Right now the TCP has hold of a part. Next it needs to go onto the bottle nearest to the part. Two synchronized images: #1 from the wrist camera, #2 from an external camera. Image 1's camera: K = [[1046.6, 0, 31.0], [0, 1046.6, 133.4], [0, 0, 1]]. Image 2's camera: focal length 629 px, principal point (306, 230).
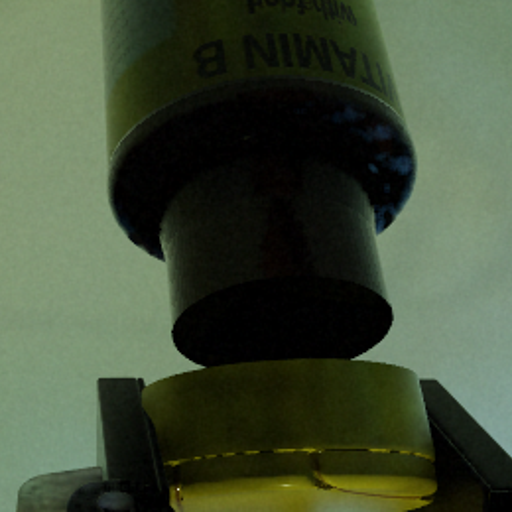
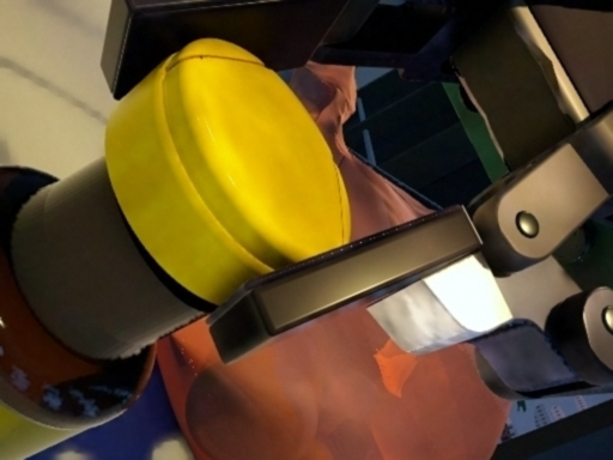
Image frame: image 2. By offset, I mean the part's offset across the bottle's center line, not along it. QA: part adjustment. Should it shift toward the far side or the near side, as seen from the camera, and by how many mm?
Far side, 2.3 mm
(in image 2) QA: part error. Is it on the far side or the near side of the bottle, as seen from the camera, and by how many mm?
Near side, 2.3 mm
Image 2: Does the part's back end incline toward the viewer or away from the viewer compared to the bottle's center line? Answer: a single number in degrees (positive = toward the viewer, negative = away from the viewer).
13
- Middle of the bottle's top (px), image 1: (280, 330)
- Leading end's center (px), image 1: (276, 388)
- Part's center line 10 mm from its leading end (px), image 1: (284, 460)
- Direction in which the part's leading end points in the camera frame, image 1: [-0.01, -0.91, 0.42]
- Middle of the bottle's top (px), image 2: (176, 225)
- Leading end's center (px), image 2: (205, 195)
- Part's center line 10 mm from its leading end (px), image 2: (251, 166)
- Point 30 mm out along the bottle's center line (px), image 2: (330, 140)
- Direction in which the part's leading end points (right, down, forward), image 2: [-0.78, 0.43, 0.45]
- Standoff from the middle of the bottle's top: 8.0 mm
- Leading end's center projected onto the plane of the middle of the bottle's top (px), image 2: (165, 217)
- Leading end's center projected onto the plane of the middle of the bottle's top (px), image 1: (269, 338)
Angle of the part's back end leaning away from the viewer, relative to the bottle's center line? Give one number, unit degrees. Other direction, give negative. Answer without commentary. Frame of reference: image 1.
13
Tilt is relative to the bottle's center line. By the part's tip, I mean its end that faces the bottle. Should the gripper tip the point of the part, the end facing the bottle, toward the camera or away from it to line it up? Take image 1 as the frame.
Away from it
